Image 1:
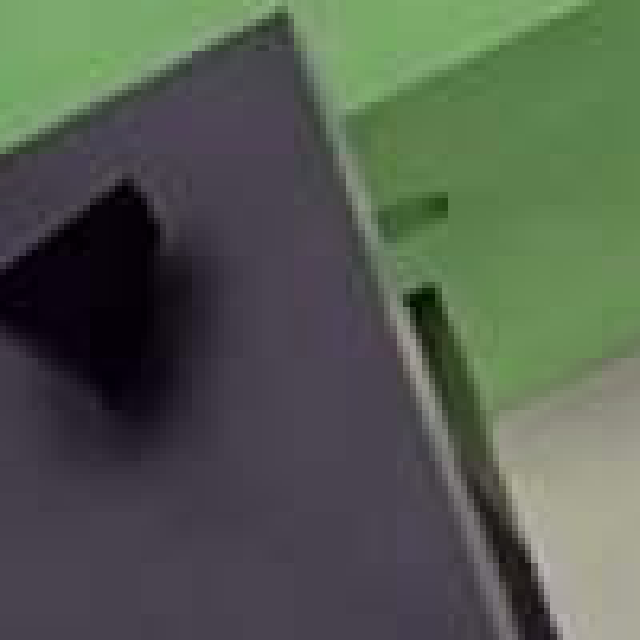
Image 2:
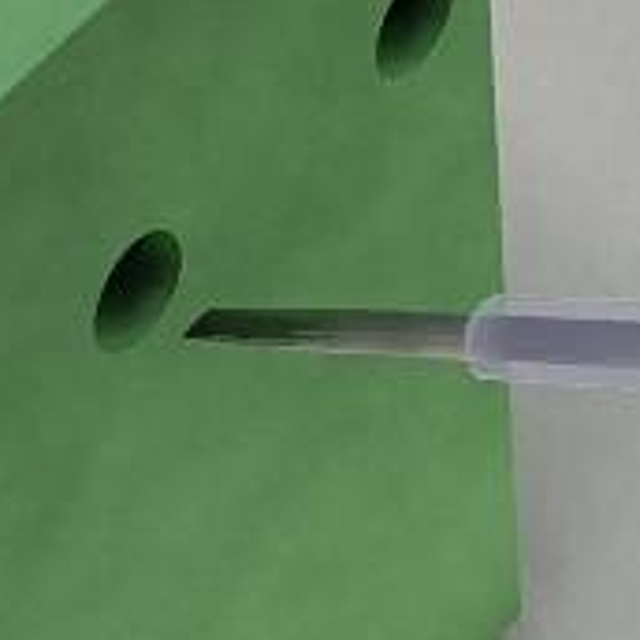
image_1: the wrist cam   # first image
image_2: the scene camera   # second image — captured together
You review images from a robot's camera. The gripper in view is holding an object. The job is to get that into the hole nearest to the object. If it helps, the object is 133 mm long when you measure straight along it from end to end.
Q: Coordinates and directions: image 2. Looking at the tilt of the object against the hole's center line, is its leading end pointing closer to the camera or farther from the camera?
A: farther
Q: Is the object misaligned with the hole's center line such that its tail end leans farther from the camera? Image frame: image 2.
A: no
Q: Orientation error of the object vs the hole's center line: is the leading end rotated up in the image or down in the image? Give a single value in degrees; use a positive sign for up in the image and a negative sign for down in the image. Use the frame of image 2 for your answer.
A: -16
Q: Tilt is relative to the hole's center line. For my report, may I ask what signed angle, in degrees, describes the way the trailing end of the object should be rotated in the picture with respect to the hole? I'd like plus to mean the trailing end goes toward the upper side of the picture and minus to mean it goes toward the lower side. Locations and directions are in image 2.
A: -16°
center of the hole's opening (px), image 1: [390, 225]
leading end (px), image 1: [412, 293]
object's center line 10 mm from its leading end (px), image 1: [456, 418]
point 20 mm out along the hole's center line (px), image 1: [495, 522]
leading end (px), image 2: [197, 323]
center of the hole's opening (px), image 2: [138, 293]
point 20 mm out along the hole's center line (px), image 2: [400, 414]
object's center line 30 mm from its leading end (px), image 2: [588, 342]
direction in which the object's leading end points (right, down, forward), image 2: [-0.78, -0.07, 0.63]
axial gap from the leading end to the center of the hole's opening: 5 mm
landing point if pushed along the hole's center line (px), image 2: [136, 294]
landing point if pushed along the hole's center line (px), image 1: [388, 226]
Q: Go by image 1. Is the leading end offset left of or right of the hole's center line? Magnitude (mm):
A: 0 mm
